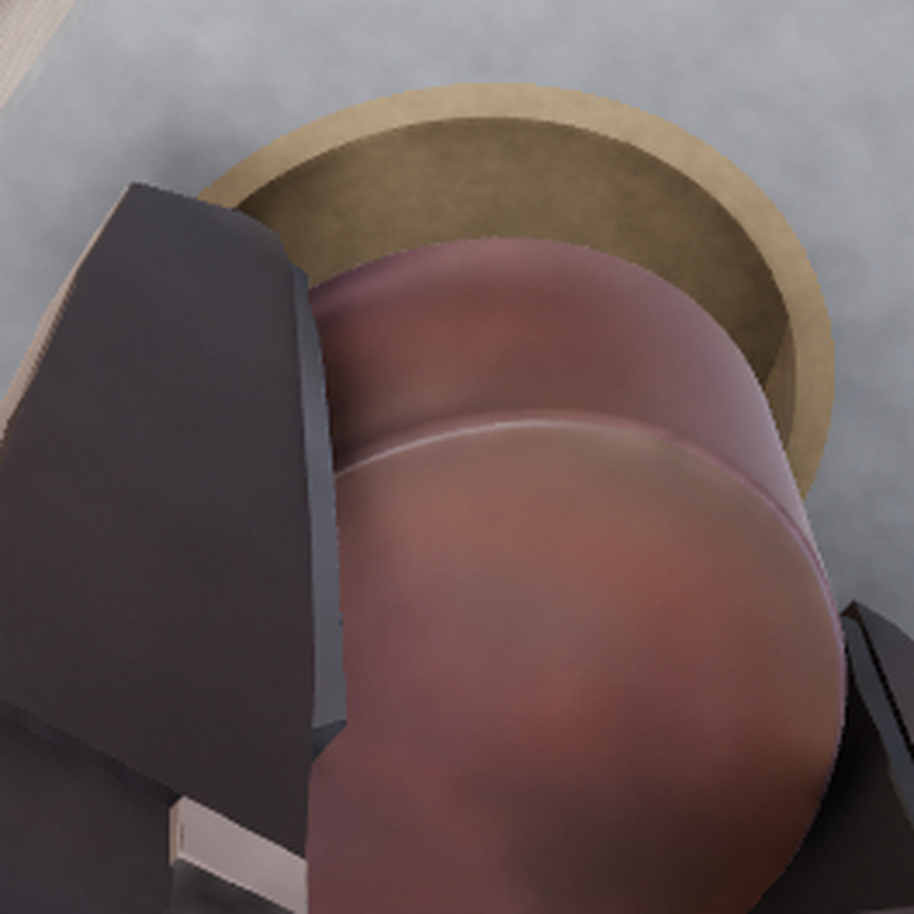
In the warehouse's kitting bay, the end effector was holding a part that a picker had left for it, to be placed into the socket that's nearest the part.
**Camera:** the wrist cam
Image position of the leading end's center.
(434, 560)

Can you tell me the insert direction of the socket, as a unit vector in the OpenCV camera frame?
[0.15, -0.44, 0.88]

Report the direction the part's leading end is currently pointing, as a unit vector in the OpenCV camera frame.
[-0.01, -0.36, 0.93]

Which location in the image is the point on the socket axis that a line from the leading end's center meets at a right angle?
(434, 554)

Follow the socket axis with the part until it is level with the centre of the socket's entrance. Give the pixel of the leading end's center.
(450, 426)

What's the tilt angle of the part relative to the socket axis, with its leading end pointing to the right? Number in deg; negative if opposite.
-8

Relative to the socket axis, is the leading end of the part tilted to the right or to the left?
left

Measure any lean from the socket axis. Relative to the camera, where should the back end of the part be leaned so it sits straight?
Away from the camera

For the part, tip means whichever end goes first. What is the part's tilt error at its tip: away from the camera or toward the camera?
The tip is off by 6° away from the camera.
